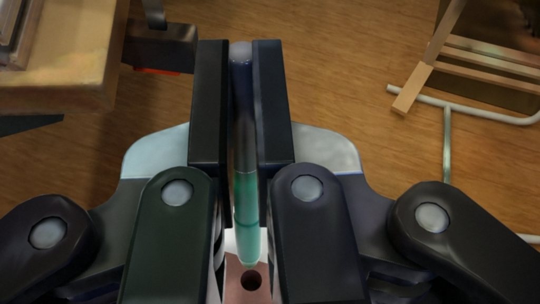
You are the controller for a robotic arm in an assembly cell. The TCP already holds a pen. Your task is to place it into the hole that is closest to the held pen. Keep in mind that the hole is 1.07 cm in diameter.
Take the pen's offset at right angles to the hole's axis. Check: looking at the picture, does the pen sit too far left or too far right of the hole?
Too far left

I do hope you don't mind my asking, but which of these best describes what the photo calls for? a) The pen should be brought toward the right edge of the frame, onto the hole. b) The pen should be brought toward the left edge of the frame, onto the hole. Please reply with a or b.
a

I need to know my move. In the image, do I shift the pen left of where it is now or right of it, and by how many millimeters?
Right of it, 1.2 mm

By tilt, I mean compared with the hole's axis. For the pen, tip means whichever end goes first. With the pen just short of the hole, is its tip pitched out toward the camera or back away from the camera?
Out toward the camera

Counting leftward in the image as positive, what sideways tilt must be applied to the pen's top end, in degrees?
-2°

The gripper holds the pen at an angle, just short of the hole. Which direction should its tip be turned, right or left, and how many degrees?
Left, 2 degrees

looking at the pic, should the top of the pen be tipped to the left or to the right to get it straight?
right

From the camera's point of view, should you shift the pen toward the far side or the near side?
The far side

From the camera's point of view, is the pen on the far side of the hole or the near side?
The near side
